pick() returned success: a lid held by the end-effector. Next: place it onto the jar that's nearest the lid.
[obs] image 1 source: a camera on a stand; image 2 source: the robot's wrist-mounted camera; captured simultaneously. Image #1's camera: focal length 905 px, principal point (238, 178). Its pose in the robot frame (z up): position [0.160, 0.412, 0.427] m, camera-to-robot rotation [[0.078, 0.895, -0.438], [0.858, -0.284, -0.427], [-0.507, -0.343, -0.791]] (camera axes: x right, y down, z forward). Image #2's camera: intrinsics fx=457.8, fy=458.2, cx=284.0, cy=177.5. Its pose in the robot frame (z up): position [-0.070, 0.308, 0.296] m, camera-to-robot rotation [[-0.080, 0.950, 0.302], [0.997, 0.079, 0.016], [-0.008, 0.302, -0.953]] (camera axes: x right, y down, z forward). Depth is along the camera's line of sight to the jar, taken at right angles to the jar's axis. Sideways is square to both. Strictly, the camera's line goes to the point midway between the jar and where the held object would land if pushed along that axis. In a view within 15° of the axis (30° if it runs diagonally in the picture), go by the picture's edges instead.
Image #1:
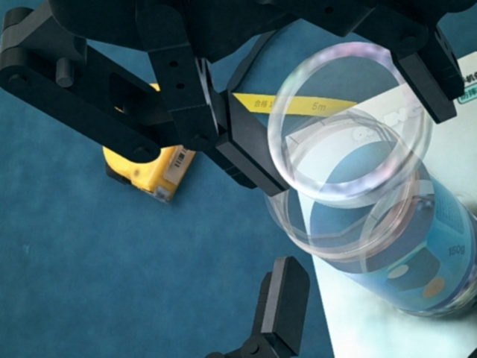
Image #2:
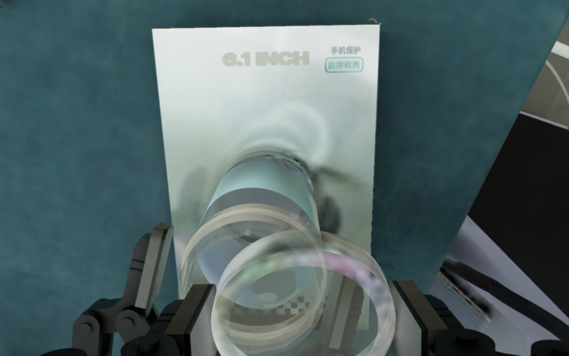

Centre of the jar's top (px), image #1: (326, 172)
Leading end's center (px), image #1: (353, 129)
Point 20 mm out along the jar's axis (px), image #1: (301, 151)
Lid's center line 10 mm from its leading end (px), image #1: (342, 119)
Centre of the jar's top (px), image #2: (250, 293)
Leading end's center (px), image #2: (302, 305)
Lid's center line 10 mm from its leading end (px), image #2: (303, 327)
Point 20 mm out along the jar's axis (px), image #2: (245, 328)
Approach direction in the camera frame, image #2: [0.01, -0.30, 0.95]
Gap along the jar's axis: 13.4 mm
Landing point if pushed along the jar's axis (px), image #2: (301, 283)
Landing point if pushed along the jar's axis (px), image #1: (369, 144)
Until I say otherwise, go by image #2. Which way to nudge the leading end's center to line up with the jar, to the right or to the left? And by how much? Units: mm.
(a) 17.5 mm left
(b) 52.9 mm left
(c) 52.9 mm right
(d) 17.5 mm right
a
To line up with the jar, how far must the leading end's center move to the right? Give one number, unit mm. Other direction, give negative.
-17.5
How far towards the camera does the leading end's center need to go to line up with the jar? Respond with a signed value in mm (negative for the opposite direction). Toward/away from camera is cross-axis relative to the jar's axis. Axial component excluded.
-5.0
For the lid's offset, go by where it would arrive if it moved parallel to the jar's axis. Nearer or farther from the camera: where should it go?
farther
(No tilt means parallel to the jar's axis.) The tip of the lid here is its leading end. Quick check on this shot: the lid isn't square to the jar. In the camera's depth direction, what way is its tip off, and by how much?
Toward the camera, 5°
